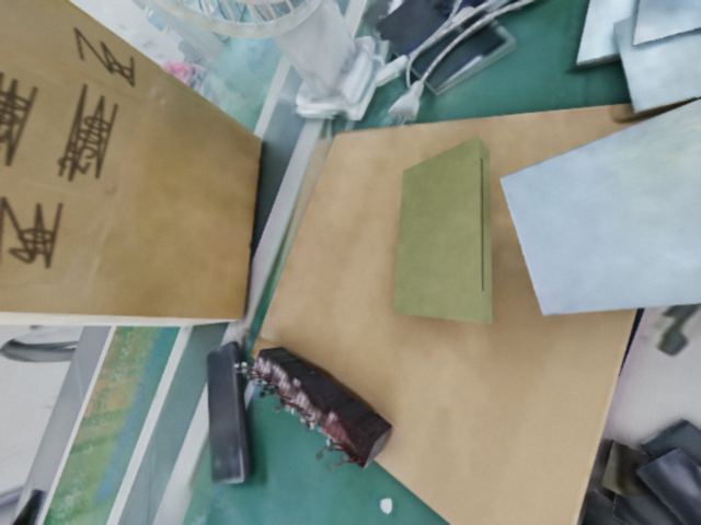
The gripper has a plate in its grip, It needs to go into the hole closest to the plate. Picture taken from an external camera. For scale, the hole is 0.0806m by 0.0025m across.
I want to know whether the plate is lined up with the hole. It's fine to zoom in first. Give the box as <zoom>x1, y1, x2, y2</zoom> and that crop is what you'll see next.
<zoom>331, 10, 701, 380</zoom>
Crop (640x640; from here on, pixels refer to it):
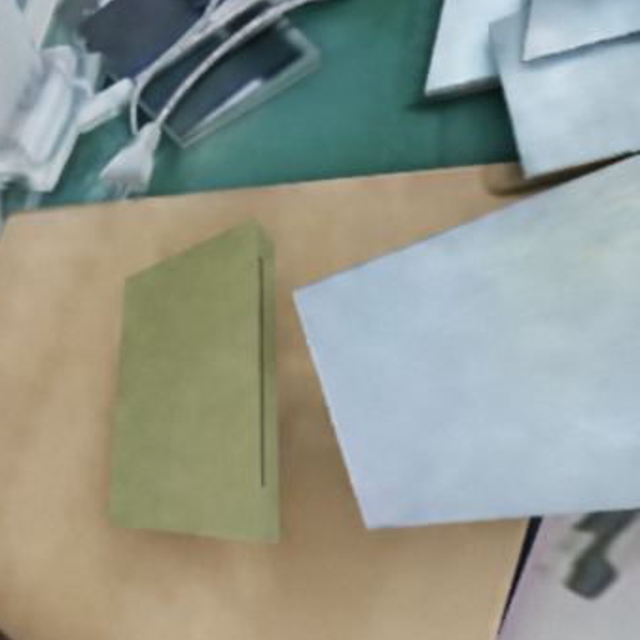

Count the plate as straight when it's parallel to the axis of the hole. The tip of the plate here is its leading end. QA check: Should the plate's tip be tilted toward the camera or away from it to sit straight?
The tip should be tilted 13.6° away from the camera.

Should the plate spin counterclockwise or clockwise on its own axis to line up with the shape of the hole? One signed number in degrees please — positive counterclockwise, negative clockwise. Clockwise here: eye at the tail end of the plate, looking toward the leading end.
-1.1

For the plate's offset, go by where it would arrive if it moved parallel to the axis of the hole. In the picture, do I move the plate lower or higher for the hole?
Move it higher in the picture.

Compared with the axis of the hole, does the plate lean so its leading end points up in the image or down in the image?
Down

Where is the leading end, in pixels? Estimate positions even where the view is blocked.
[324, 397]

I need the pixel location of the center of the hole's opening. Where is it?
[262, 365]

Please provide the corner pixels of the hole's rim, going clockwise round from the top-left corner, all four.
[259, 256], [262, 260], [264, 487], [261, 486]

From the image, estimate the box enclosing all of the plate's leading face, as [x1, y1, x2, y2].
[291, 291, 365, 528]

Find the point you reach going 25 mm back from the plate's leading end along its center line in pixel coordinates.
[436, 370]

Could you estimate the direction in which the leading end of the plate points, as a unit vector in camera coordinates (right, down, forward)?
[-0.78, 0.24, 0.58]

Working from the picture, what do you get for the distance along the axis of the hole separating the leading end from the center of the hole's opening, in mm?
15

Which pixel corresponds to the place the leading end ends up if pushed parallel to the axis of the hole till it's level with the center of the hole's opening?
[270, 404]

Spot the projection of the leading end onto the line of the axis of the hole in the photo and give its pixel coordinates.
[316, 354]
